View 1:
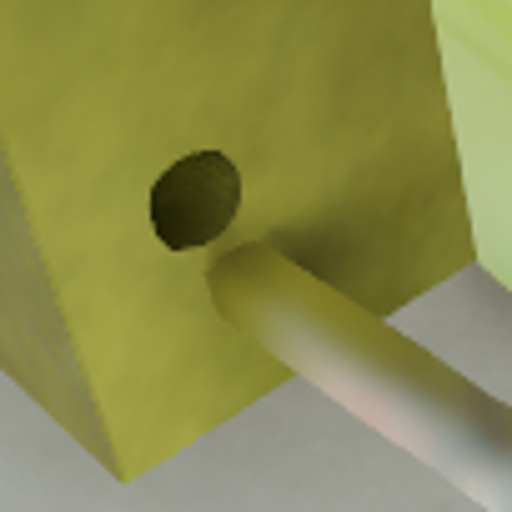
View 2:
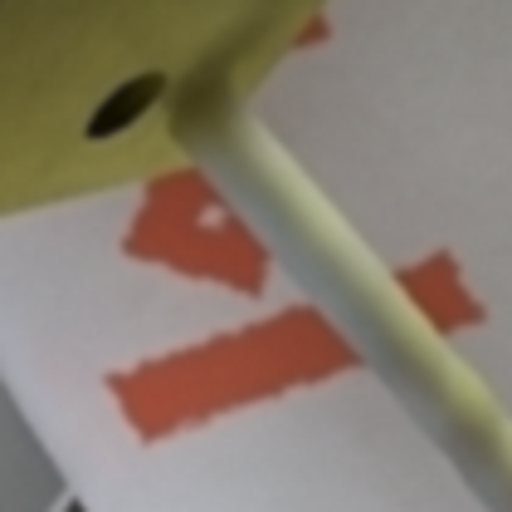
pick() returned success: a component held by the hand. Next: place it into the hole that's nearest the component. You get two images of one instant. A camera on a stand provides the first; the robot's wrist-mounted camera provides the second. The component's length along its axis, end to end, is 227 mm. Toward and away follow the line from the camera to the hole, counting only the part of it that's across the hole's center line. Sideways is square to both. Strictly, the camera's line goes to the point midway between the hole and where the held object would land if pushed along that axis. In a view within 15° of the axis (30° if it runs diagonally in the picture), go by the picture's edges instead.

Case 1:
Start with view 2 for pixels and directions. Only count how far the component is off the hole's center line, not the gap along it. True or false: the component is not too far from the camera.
False
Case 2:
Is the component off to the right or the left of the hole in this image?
The right
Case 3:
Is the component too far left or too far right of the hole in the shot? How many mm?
Right, 4 mm
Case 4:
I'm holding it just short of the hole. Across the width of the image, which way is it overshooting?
To the right.
